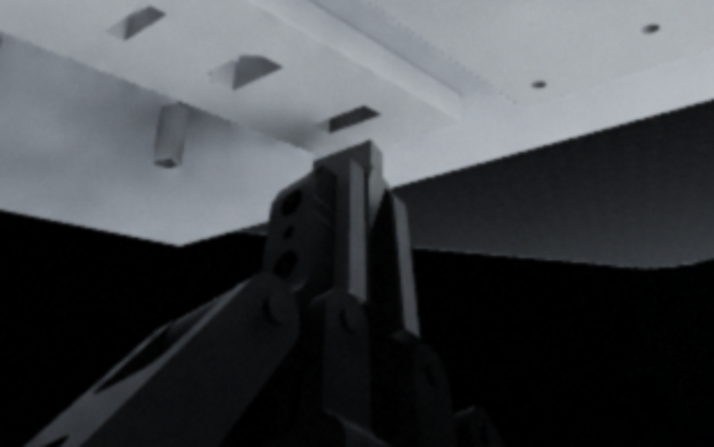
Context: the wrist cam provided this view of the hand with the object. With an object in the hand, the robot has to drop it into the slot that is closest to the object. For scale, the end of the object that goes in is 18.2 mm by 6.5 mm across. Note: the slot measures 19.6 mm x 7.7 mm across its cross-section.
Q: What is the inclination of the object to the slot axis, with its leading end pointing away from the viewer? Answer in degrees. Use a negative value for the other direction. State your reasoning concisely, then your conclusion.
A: If it were straight, the object would be seen about 69° from end-on
It's seen about 48° from end-on
Its back end leans 69 - 48 = 21° toward the viewer, so its leading end points away from the viewer
Final answer: 21
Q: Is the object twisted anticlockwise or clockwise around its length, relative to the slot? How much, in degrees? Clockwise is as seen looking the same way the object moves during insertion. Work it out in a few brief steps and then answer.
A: Across its leading end, its midline runs from (319, 168) to (377, 146)
Matched to the slot, that would run from (322, 171) to (373, 143)
So it's rolled about 10° clockwise
Final answer: 10° clockwise
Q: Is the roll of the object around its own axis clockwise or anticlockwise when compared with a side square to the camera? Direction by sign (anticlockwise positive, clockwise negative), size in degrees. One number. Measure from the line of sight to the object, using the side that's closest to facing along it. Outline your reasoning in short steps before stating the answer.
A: Across its leading end, its midline runs from (319, 168) to (377, 146)
Square to the camera, that would run from (314, 155) to (381, 159)
So it's rolled about 33° anticlockwise
Final answer: 33
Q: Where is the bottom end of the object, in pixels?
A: (347, 157)
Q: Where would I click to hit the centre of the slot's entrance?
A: (345, 120)
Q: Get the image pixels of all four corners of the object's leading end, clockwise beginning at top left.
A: (312, 161), (371, 139), (383, 154), (325, 175)
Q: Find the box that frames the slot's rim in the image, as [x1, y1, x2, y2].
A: [310, 105, 382, 134]
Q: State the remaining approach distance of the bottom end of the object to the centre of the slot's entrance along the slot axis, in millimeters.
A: 10.2 mm
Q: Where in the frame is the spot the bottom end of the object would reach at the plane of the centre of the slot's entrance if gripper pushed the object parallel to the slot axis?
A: (347, 122)
